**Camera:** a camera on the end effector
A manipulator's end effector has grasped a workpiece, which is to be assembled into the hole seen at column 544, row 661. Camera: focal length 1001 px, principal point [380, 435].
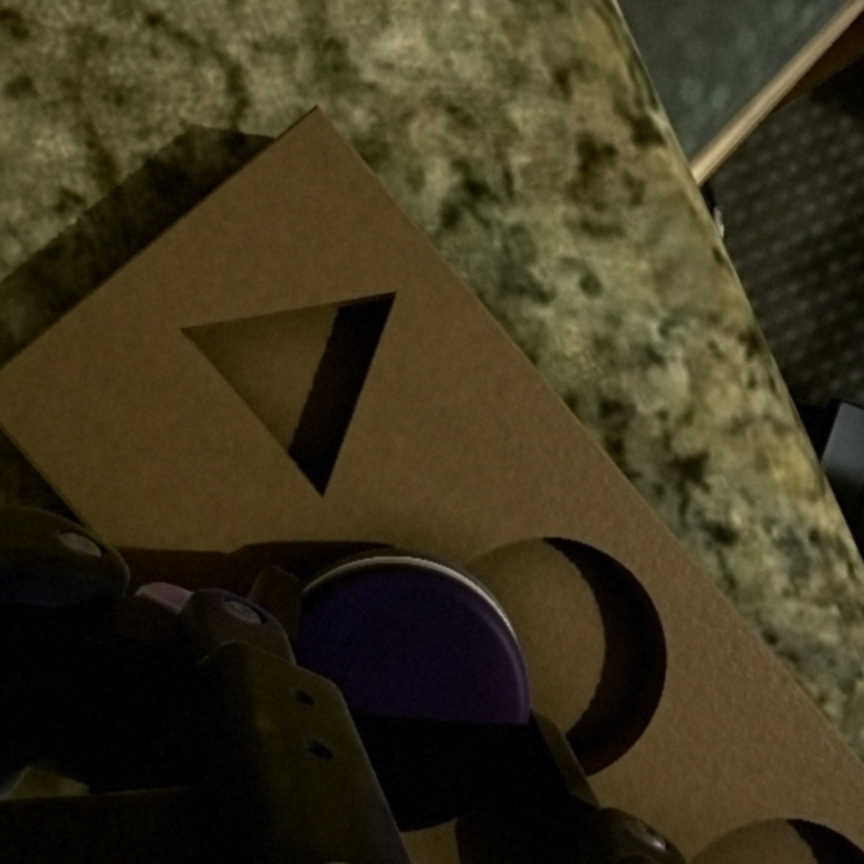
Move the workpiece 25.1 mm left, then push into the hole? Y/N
No. That move goes the wrong way. Tilt the workpiece's back end 4° right and 5° toward the top of the picture, pivoting on its leading end. Shift the workpiece 25.1 mm right. Then slide it straight in.
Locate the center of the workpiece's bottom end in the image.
[392, 672]
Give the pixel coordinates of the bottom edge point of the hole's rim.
[544, 786]
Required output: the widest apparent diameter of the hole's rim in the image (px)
250
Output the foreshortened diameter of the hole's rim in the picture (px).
244
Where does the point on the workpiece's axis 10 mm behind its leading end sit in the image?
[392, 694]
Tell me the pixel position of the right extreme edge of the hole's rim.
[666, 660]
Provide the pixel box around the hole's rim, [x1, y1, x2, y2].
[421, 538, 665, 785]
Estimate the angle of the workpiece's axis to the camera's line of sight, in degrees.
19
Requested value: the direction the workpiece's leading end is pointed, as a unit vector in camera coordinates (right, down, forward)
[0.01, -0.10, 0.99]
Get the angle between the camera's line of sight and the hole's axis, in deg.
19
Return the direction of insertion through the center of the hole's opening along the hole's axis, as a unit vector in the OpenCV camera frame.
[-0.07, -0.01, 1.00]
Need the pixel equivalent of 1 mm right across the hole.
6.1
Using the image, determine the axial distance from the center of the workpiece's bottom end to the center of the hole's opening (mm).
3.5
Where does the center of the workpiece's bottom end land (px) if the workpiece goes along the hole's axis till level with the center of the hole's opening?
[390, 666]
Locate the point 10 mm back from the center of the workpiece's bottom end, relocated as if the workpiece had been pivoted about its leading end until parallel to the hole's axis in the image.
[397, 689]
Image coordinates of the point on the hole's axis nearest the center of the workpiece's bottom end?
[549, 667]
